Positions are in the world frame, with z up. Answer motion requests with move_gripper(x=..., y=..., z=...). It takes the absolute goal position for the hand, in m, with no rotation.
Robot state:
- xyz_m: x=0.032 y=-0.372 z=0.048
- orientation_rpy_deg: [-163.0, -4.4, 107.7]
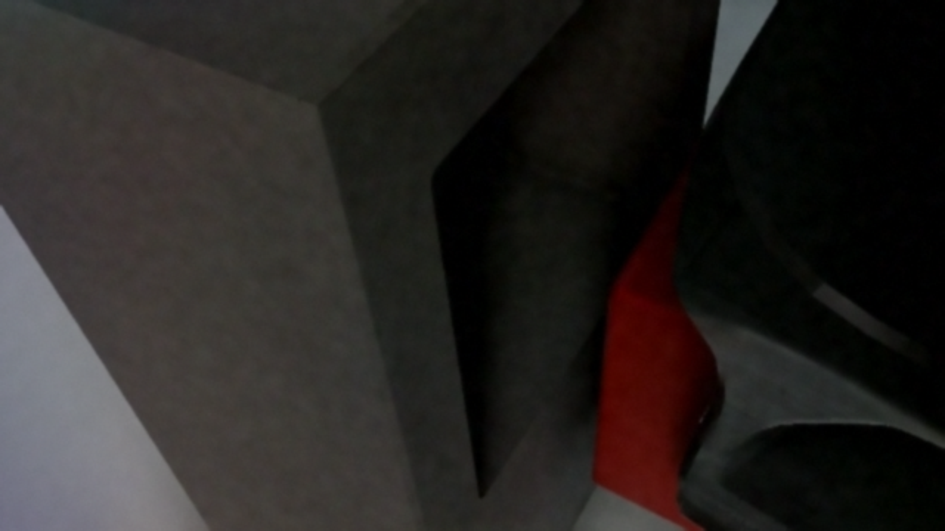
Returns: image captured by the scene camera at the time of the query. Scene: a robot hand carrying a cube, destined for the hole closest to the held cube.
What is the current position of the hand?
x=0.032 y=-0.372 z=0.048
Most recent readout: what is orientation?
[-163.0, -4.4, 107.7]
